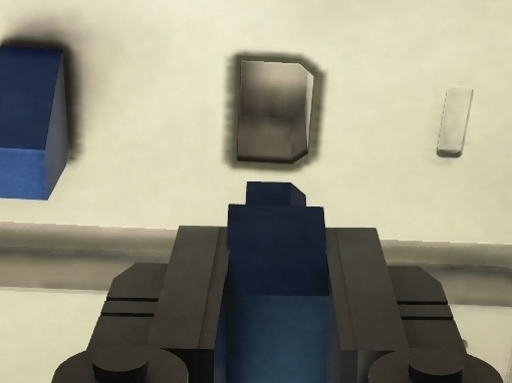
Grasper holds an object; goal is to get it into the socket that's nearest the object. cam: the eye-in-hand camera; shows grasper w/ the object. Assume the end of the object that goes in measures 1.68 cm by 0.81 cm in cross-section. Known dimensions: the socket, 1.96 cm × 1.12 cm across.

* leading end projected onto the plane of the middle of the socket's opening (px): [274, 96]
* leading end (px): [275, 233]
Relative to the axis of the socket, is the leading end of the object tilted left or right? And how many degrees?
0°
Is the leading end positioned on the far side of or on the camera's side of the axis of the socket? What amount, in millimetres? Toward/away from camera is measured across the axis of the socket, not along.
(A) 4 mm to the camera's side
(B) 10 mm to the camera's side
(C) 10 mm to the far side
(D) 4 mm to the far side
A
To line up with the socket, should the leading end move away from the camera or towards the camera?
away
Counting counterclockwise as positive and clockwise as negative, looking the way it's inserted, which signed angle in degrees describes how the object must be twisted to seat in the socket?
-3°
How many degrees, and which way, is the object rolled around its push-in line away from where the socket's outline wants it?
3° counterclockwise.
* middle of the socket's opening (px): [274, 114]
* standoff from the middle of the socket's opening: 30 mm
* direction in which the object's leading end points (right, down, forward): [0.00, -0.43, 0.90]
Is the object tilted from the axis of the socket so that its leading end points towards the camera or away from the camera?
away
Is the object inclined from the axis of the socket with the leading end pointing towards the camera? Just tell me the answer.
no
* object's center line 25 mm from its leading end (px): [275, 363]
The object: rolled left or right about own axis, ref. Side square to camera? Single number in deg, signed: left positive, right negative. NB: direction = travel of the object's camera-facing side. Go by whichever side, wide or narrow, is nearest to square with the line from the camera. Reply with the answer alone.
-1
